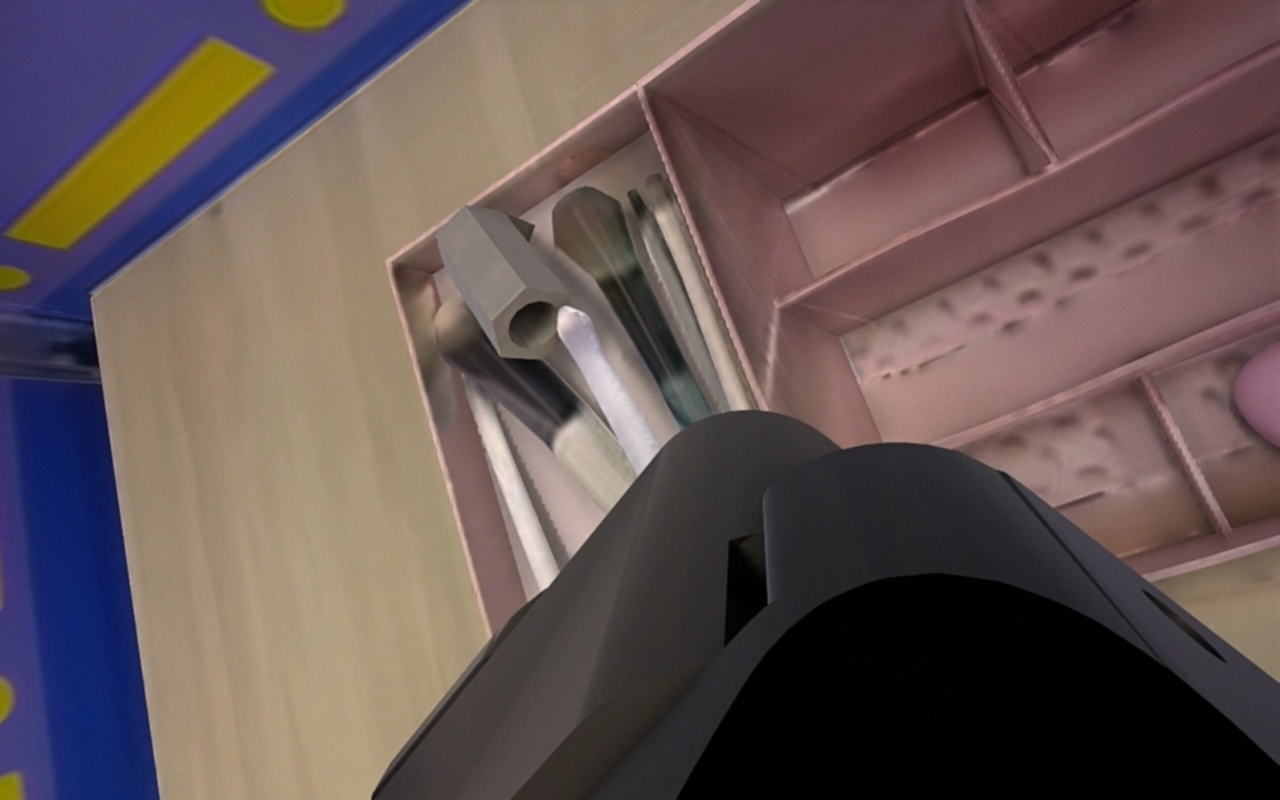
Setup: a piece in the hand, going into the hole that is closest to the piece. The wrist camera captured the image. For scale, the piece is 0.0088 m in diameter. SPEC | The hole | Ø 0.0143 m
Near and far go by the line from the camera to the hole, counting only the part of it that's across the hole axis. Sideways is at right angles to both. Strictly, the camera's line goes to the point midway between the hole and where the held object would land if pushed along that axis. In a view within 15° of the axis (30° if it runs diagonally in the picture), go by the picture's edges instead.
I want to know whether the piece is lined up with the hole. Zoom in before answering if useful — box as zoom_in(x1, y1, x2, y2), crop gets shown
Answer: zoom_in(450, 200, 660, 410)
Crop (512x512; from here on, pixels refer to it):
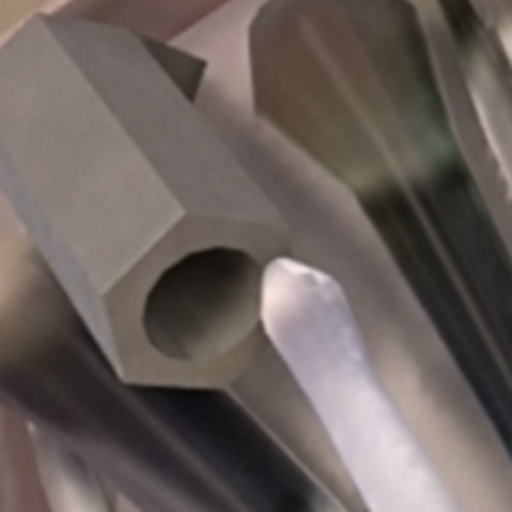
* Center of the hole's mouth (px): [206, 304]
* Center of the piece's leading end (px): [281, 274]
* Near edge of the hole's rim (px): [172, 262]
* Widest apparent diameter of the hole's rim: 136 px
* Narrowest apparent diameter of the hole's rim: 102 px
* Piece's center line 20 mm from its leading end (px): [337, 373]
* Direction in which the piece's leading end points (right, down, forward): [-0.35, -0.56, 0.75]
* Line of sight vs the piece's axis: 33 degrees
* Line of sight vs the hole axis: 40 degrees
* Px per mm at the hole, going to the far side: 7.3
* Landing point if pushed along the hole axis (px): [268, 259]
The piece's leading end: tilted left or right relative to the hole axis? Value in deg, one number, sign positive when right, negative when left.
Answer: 5
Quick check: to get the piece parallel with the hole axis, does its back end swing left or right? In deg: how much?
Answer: Right, 5 degrees
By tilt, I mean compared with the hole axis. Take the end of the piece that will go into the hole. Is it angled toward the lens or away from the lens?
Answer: Away from the lens
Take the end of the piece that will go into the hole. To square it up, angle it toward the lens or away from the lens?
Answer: Toward the lens
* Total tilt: 9 degrees
